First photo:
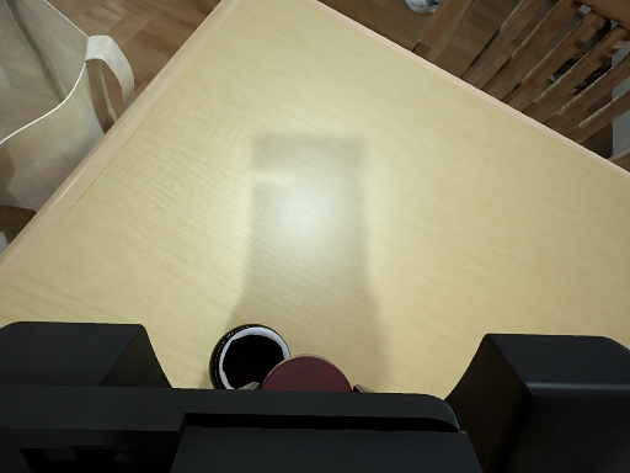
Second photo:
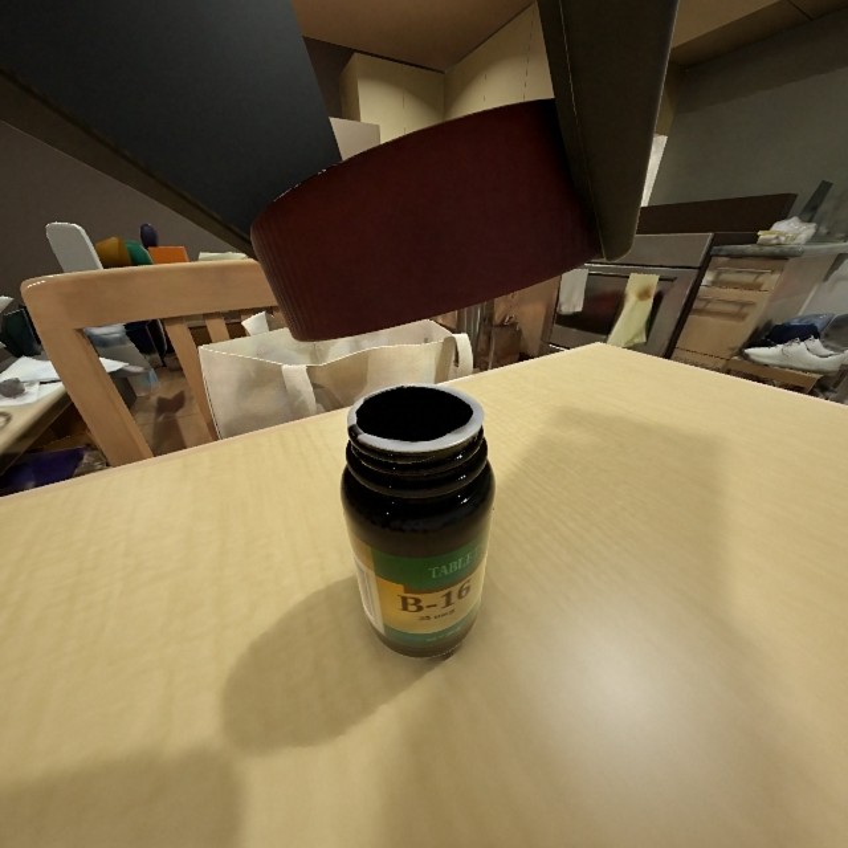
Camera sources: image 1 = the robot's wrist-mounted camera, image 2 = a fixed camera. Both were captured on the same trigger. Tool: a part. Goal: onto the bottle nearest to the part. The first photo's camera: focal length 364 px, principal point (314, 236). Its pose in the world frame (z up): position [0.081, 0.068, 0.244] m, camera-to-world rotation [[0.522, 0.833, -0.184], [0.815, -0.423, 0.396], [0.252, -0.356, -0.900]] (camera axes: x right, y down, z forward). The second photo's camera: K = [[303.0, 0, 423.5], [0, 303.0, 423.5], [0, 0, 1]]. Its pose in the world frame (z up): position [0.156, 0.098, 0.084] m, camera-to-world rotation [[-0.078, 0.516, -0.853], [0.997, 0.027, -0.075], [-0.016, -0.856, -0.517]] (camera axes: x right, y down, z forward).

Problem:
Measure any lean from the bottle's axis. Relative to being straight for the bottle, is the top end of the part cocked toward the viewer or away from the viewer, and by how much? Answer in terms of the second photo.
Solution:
Away from the viewer, 2°
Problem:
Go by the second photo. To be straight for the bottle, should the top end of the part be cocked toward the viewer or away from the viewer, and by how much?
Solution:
Toward the viewer, 2°
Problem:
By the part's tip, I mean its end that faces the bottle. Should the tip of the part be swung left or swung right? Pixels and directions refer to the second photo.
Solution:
It should be swung left.
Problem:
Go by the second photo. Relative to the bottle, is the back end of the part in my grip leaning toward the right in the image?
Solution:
No
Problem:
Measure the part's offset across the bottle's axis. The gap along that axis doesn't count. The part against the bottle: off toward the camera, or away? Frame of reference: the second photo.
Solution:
toward the camera
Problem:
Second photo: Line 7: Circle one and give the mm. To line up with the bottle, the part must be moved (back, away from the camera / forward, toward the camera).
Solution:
Back, away from the camera, 25.4 mm
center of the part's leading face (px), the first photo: (306, 403)
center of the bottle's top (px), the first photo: (255, 363)
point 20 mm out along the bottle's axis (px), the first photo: (260, 361)
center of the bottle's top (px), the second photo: (415, 410)
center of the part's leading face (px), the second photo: (437, 289)
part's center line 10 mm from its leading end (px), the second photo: (417, 205)
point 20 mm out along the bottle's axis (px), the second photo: (413, 334)
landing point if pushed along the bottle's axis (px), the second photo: (435, 471)
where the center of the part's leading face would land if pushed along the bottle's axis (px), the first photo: (291, 400)
